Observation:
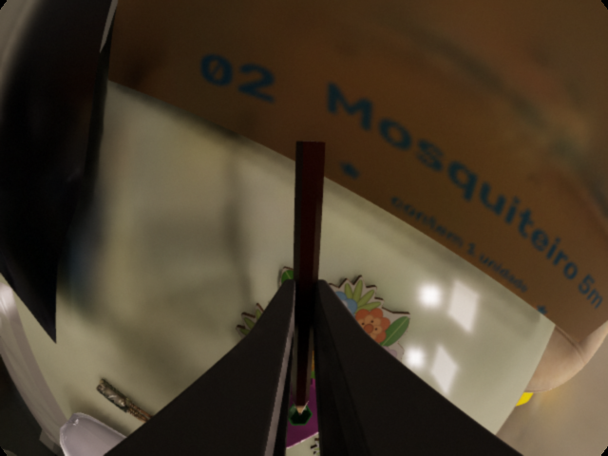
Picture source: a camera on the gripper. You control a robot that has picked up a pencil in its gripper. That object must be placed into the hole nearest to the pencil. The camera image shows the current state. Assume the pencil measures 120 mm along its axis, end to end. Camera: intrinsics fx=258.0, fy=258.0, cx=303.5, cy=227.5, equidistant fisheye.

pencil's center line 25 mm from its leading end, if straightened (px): [296, 409]

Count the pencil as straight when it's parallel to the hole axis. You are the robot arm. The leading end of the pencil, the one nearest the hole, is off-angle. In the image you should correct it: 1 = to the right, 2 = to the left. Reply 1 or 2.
1

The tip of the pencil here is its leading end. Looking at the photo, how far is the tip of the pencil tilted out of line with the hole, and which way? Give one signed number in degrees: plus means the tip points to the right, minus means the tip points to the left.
-4°
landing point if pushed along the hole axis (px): [299, 415]

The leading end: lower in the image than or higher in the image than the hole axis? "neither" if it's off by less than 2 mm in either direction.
neither
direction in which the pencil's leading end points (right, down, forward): [-0.03, 0.95, 0.32]
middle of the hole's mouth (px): [299, 414]
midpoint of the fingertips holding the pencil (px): [304, 293]

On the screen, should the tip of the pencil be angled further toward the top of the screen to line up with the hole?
Yes

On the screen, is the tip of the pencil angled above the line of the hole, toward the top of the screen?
No
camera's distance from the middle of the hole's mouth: 13.8 cm
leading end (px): [299, 415]

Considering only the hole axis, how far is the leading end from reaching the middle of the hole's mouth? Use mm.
Hard to tell from nearly end-on: about 0 to 7 mm. A look from the side would help.
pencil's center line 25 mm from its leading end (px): [301, 387]
